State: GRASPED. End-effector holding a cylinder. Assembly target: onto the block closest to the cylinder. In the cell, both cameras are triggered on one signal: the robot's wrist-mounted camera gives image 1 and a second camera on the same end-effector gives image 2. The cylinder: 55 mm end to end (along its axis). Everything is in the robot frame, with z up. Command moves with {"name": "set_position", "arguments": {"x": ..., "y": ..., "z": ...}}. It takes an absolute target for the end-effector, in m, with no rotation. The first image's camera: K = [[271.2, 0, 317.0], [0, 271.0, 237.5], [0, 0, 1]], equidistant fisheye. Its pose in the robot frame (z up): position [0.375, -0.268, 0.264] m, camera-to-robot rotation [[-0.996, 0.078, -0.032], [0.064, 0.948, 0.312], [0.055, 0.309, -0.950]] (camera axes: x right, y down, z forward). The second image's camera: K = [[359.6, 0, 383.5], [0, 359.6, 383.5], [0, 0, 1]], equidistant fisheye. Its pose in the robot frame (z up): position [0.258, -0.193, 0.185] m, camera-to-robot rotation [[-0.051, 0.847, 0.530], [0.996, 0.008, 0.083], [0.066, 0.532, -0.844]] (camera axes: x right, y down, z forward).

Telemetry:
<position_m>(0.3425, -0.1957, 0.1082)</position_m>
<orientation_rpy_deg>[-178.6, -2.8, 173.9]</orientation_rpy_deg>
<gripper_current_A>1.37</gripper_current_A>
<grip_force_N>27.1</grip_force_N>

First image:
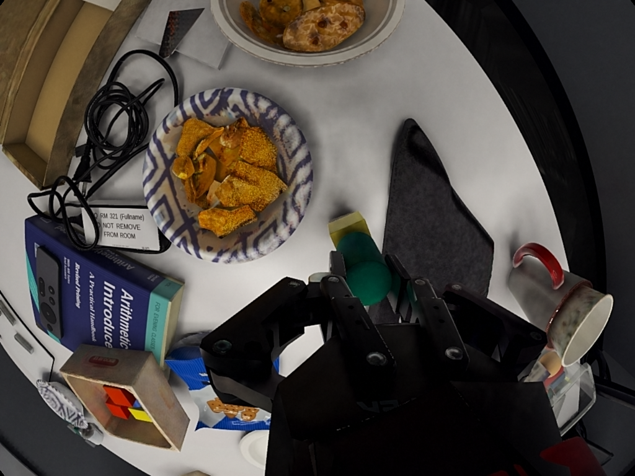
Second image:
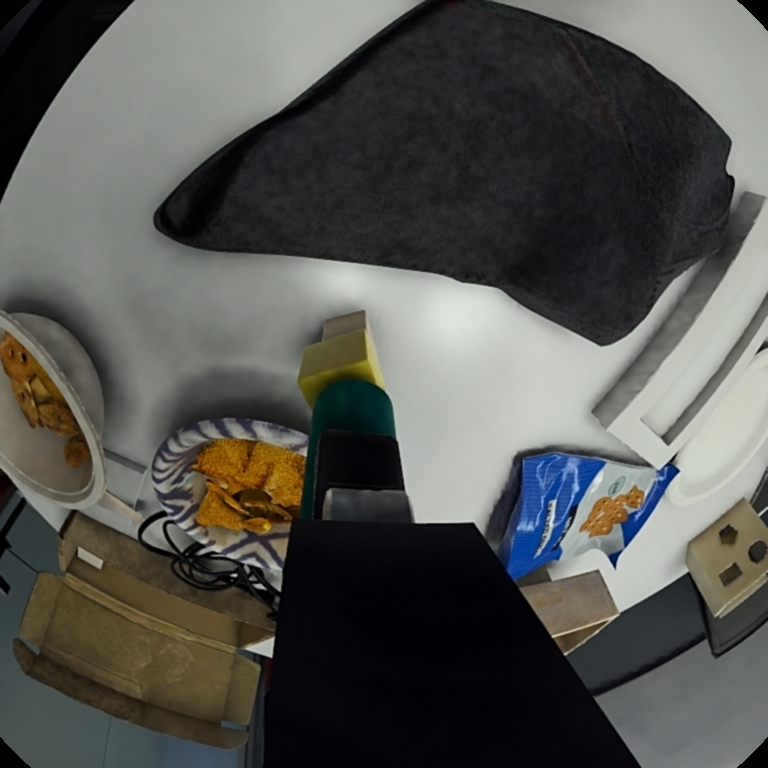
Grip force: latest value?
27.1 N
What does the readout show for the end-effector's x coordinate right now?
0.3425 m
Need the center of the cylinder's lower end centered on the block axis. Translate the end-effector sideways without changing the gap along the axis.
{"name": "set_position", "arguments": {"x": 0.3430, "y": -0.1993, "z": 0.1082}}
